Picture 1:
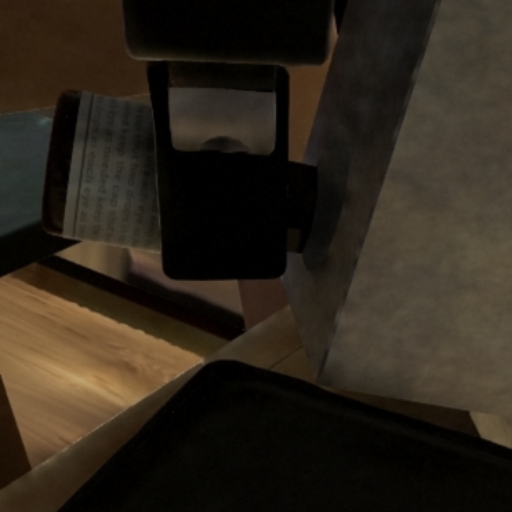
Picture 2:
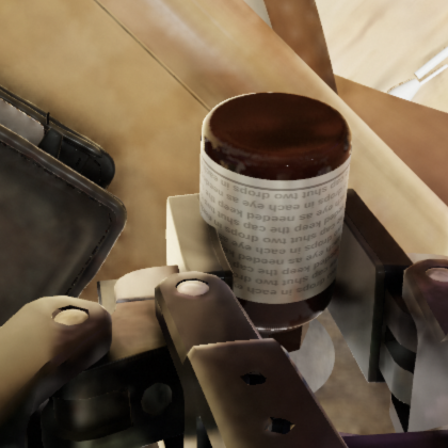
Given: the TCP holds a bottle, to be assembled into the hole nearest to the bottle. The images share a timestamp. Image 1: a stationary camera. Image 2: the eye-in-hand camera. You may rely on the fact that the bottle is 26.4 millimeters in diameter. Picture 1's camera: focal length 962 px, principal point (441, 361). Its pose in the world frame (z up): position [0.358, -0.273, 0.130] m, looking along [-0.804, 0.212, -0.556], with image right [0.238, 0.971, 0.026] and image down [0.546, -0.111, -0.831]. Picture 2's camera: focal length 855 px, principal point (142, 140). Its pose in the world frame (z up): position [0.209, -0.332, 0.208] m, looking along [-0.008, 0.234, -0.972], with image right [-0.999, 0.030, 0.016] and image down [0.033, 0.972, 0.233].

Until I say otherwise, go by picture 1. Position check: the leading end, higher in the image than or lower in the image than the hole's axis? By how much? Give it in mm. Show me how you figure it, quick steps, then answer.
Leading end at (307, 209), hole at (324, 198)
Gap along the axis ≈ 2.5 mm
Pushed straight in, it lands at (319, 211)
Its miss has a component of 14.1 px toward the bottom of the picture
Scale that way ≈ 5.14 px/mm
Offset = 14.1 / 5.14 = 2.7 mm
Final answer: Lower, 2.7 mm
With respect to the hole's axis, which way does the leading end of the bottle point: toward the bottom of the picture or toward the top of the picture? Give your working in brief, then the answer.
Leading end at (307, 209)
30 mm back along its center line: (148, 179)
If it were straight, that would be at (150, 171)
The difference has a component of 8.2 px toward the bottom of the picture
At about 5.45 px/mm, that's 8.2 / 5.45 = 1.5 mm
Its tail end leans asin(1.5 / 30) = 3° that way, so its leading end points toward the top of the picture
Final answer: Up
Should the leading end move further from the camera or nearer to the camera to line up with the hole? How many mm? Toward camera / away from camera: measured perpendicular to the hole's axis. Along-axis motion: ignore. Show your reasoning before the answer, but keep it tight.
Picture 1: leading end at (307, 209), hole at (324, 198)
Picture 2: leading end at (263, 326), hole at (261, 347)
Let g be the gap along the axis, d the offset away from picture 1's camera, and s the offset downward in picture 1
s ≈ 2.7 mm
In picture 1 it looks 2.9 mm out along the axis: 0.97 g + 0.24 d = 2.9
In picture 2 it looks 0.1 mm across the axis (right is positive): 0.84 d - 0.54 s = 0.1
Solving: g = 2.5 mm, d = 1.9 mm
Final answer: Nearer, 1.9 mm
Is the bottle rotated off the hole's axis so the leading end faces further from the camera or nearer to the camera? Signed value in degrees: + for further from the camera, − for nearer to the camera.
-1
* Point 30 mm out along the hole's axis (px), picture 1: (167, 159)
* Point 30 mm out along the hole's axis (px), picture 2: (270, 230)
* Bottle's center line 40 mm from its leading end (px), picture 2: (274, 156)
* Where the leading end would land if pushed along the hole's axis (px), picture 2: (262, 335)
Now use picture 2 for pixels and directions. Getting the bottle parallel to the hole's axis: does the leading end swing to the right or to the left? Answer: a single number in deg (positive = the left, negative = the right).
0
